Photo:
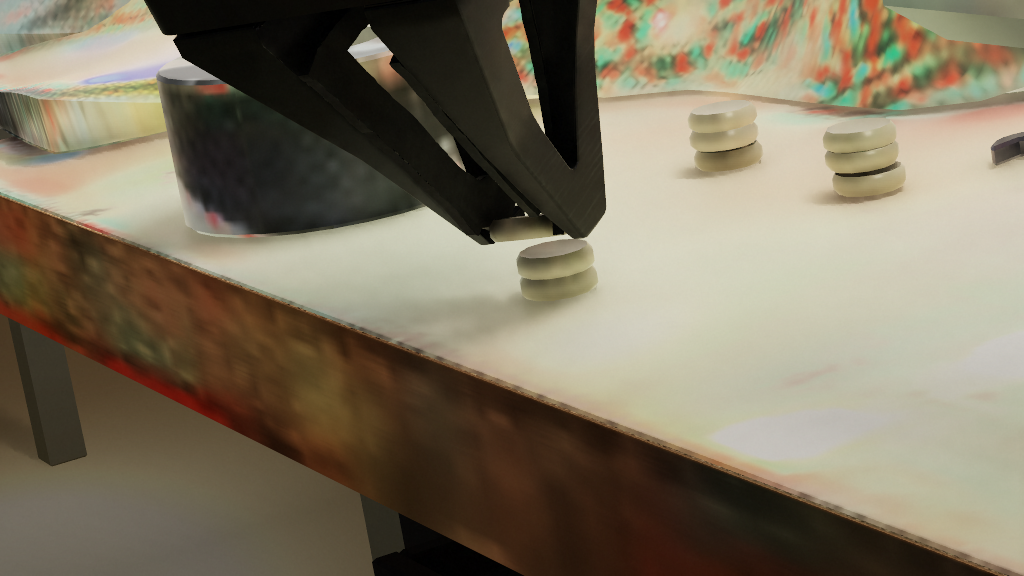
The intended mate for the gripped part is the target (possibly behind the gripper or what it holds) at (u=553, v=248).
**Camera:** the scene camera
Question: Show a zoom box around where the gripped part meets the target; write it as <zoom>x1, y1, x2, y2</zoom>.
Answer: <zoom>450, 170, 670, 390</zoom>
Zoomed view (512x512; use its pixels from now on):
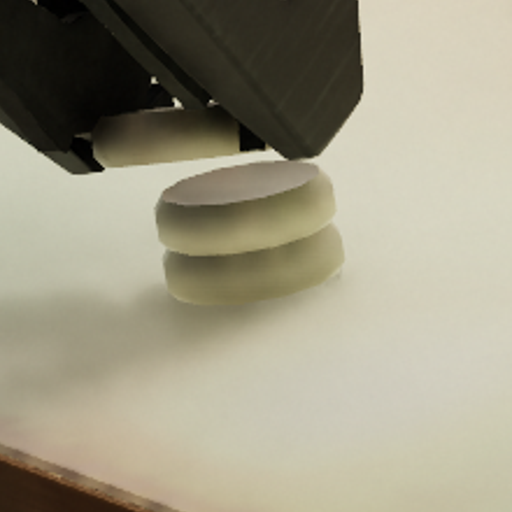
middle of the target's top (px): (240, 182)
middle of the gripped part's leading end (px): (188, 158)
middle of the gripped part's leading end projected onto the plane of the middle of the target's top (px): (197, 206)
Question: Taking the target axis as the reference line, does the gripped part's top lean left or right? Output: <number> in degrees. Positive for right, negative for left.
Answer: 3
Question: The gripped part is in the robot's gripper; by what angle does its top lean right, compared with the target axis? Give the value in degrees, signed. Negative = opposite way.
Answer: 3
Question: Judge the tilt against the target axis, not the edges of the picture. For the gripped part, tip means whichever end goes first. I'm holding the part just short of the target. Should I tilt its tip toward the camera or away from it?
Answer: Away from the camera.
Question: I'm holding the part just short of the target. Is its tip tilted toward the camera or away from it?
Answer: Toward the camera.
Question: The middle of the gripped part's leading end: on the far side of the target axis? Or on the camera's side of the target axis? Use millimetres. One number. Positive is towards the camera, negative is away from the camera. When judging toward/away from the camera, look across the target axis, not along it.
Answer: 6.1
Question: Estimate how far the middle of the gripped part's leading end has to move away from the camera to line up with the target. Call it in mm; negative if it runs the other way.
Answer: 6.1
